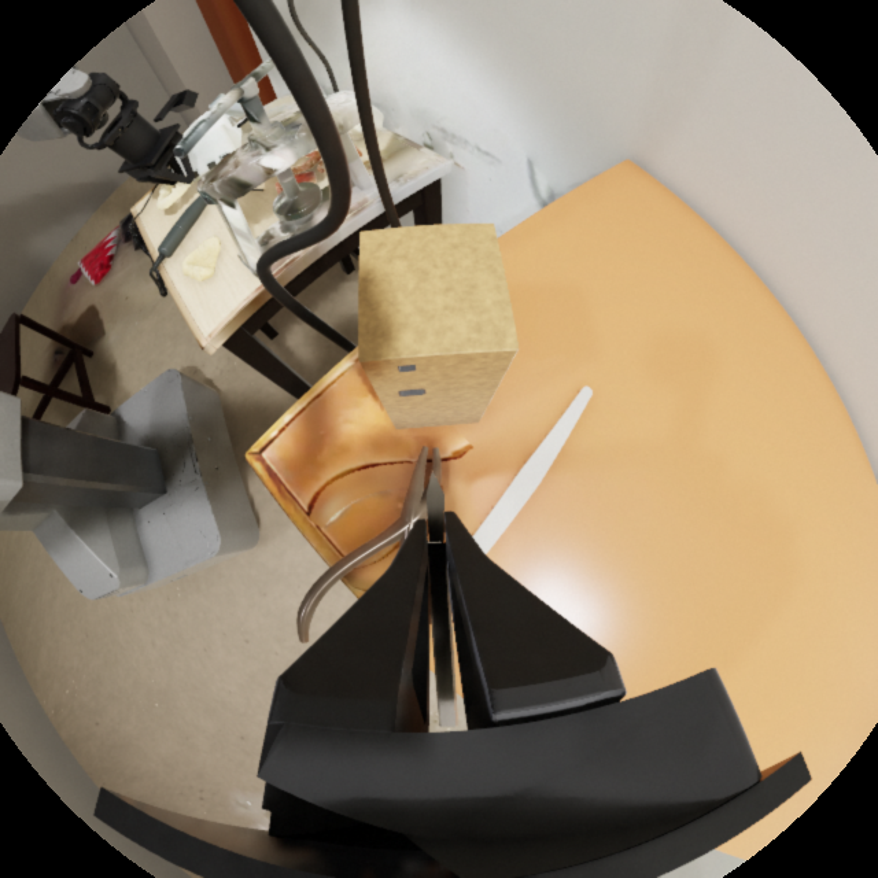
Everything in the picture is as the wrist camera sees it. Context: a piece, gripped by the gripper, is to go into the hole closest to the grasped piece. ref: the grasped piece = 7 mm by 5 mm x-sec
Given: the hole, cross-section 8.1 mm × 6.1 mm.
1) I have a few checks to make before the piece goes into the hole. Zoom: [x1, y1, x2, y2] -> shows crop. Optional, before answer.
[280, 350, 520, 590]
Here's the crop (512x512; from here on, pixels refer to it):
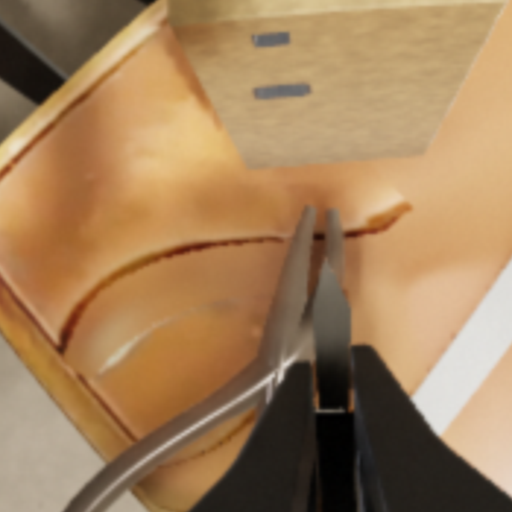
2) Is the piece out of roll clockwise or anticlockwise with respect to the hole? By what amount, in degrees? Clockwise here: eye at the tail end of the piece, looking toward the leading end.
Unclear from this view: somewhere between 10.0° clockwise and 21.0° anticlockwise. I'd look again from closer, or from another side.
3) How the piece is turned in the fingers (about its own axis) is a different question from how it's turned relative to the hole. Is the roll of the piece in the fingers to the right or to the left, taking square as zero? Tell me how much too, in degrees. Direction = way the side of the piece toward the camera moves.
Can't tell exactly from this view: probably between 16.0° left and 15.0° right. I'd look again from closer, or from another side.
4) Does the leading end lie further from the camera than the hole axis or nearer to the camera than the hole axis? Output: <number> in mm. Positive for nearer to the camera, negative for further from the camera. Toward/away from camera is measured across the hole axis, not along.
-0.3
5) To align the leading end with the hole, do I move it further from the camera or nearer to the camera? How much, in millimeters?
nearer, 0.3 mm
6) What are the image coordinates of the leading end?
[325, 257]
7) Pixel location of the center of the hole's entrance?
[282, 91]
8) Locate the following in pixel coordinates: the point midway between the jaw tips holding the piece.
[333, 384]
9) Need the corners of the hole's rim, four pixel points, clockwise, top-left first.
[255, 88], [306, 83], [307, 94], [259, 98]
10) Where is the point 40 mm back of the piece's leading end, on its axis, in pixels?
[340, 506]
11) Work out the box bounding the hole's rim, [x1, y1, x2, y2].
[255, 83, 307, 98]
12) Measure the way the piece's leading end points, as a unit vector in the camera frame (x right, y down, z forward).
[-0.06, -0.99, 0.14]
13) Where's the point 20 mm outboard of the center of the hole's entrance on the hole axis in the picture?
[291, 212]
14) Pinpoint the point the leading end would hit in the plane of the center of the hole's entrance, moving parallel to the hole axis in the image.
[312, 89]
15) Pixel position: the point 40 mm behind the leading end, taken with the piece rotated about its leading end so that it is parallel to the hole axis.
[347, 507]
